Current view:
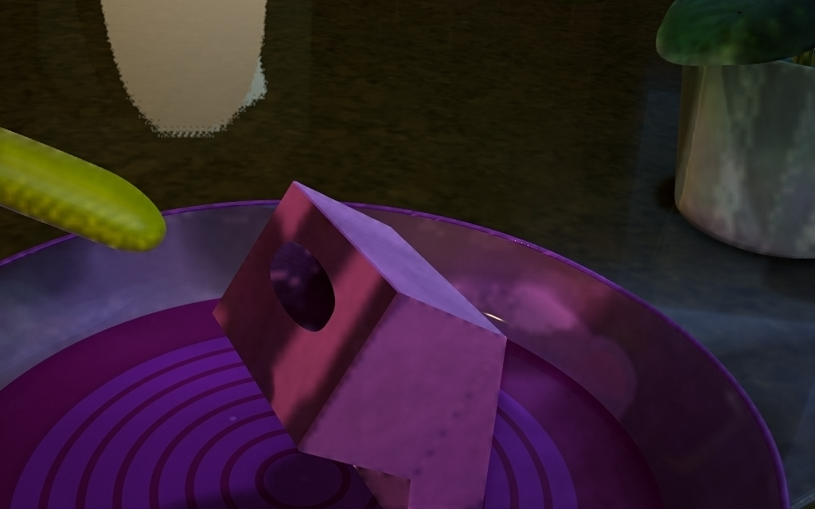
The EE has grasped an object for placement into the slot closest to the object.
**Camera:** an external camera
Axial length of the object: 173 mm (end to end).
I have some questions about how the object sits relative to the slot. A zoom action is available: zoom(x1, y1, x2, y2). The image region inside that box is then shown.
zoom(0, 10, 490, 500)
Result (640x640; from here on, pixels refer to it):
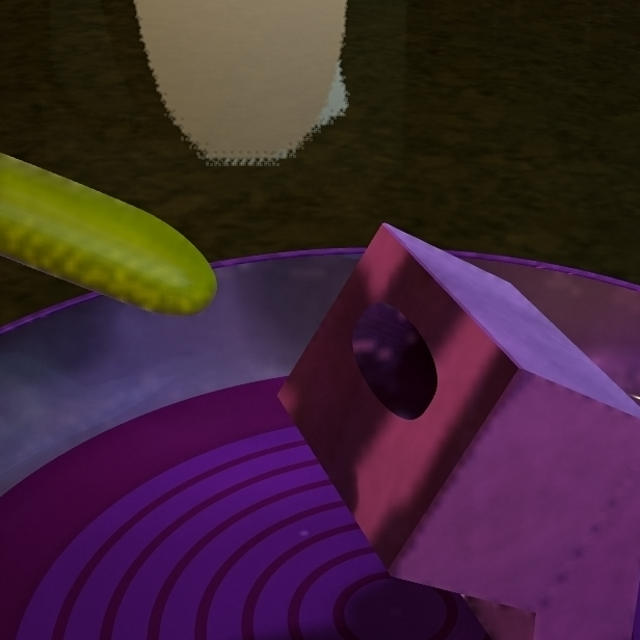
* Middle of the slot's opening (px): [392, 358]
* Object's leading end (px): [209, 283]
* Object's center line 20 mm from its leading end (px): [69, 228]
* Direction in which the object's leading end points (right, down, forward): [0.70, 0.32, 0.64]
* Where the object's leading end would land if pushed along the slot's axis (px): [367, 346]
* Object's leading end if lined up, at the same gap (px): [232, 295]
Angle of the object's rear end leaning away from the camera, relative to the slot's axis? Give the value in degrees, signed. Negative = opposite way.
0
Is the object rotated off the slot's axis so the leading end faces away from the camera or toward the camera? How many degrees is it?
0°
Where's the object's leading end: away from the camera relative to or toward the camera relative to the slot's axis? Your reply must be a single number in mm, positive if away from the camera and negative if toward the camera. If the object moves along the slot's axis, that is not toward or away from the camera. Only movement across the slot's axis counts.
7
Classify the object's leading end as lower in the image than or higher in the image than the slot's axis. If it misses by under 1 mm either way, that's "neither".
neither
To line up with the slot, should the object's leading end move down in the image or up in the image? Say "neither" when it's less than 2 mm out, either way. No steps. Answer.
neither
